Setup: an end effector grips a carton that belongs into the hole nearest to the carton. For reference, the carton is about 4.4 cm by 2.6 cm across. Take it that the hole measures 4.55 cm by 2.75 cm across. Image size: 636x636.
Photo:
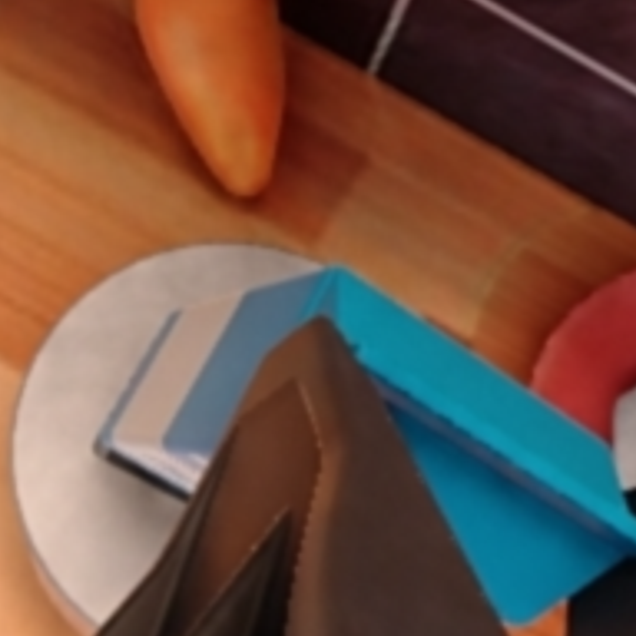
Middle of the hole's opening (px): [238, 445]
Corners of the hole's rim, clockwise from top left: [163, 323], [380, 439], [315, 572], [87, 451]
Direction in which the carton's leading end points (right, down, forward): [-0.39, 0.05, 0.92]
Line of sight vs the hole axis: 14°
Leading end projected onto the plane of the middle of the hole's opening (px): [235, 447]
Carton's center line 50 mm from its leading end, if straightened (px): [287, 353]
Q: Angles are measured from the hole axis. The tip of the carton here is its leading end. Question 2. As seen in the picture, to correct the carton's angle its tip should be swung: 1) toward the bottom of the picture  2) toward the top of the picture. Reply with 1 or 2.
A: 1
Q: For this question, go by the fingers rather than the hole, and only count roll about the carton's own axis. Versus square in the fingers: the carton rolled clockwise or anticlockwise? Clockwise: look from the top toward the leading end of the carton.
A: Clockwise
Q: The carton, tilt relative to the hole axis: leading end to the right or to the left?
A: Left
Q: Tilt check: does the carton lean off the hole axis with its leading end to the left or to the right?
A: Left
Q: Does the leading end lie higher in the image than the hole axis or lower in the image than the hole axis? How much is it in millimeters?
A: 0 mm
